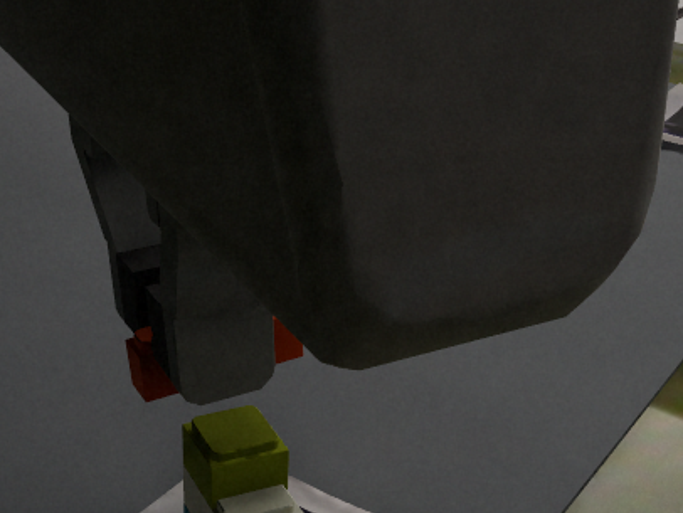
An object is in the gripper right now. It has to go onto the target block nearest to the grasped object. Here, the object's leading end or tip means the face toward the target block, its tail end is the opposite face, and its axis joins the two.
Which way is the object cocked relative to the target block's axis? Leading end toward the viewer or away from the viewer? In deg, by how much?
1° toward
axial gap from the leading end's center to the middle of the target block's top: 10.6 mm
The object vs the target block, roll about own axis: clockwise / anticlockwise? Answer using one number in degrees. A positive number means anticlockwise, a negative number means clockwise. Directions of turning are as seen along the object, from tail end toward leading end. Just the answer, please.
1
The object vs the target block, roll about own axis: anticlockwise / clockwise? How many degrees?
1° anticlockwise
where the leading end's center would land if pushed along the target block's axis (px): (219, 417)
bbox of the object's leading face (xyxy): [132, 339, 304, 403]
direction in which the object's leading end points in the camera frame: [0.06, 0.85, 0.52]
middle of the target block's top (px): (234, 428)
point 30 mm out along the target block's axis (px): (235, 287)
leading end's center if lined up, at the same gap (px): (235, 380)
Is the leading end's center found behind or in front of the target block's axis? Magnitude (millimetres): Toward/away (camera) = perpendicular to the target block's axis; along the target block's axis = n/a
3.7 mm behind
